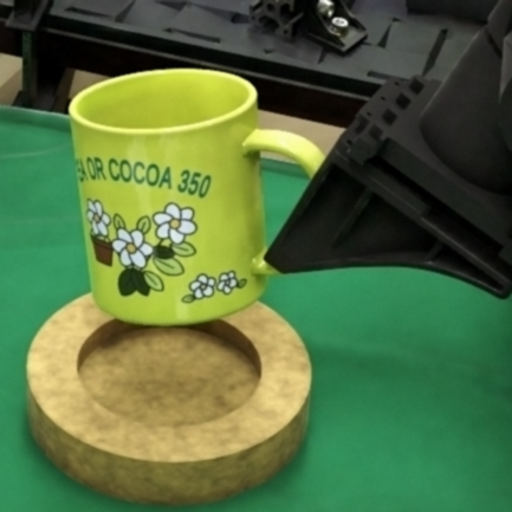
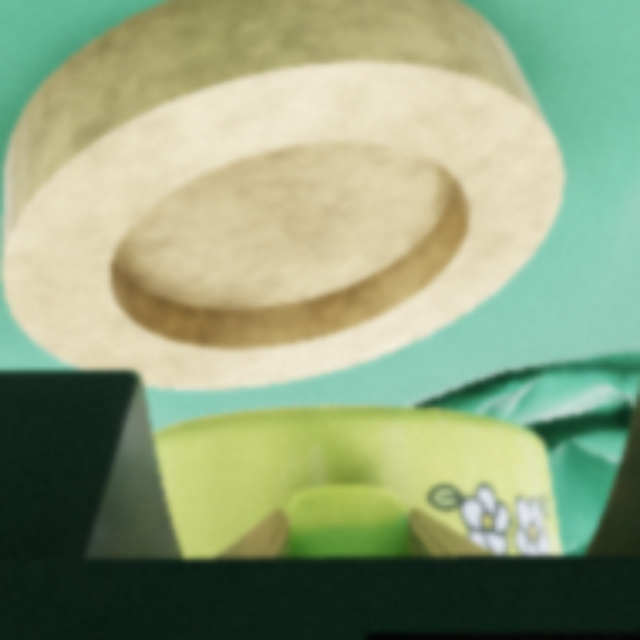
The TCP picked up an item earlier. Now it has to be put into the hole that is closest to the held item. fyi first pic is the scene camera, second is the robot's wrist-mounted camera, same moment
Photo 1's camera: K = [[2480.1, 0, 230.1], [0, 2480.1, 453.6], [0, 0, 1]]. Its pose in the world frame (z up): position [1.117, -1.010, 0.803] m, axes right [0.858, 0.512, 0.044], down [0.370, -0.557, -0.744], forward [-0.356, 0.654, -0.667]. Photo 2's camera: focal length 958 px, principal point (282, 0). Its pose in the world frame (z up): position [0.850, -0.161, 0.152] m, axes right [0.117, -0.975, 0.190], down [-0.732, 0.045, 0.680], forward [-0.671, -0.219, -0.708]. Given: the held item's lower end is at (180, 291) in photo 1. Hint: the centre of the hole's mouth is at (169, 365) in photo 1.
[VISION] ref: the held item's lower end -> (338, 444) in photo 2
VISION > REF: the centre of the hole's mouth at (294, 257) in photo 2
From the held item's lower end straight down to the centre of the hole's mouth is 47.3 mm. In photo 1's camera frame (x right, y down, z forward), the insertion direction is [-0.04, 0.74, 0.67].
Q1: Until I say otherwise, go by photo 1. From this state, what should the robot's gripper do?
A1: Tilt the item's tail end 6.9° right and 14.7° to the near side, pivoting on its leading end. Move the item 4.2 mm left. Then slide it straight in.
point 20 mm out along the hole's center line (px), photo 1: (170, 333)
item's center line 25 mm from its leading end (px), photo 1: (176, 242)
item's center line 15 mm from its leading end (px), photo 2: (340, 526)
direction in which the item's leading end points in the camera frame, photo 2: [0.00, -0.83, 0.56]
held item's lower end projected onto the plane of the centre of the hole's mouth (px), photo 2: (293, 248)
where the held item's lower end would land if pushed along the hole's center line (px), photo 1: (177, 367)
